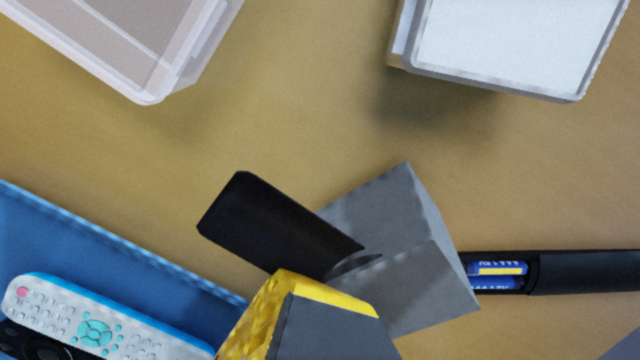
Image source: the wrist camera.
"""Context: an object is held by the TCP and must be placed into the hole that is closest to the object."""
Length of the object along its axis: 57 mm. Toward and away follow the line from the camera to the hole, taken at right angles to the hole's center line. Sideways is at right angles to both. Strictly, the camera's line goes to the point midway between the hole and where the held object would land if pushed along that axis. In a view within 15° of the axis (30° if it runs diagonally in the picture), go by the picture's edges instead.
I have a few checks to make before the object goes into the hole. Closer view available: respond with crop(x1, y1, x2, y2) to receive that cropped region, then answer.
crop(120, 50, 420, 350)
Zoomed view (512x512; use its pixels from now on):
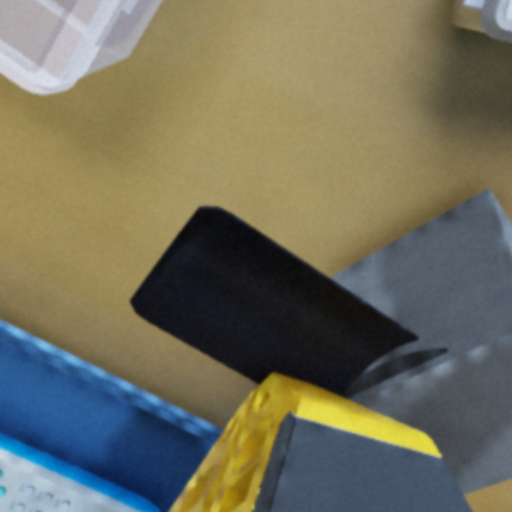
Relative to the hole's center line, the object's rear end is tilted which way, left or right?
left
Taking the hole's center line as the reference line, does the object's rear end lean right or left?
left
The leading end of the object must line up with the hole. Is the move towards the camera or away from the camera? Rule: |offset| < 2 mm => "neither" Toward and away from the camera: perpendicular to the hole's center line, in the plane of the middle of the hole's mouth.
away
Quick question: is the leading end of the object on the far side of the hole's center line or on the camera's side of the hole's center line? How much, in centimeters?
camera's side, 0.46 cm
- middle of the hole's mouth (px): [384, 371]
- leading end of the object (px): [367, 373]
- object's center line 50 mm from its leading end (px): [192, 267]
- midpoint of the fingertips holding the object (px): [281, 387]
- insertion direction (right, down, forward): [0.58, 0.76, 0.29]
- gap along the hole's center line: 0.57 cm
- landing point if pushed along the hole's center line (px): [380, 388]
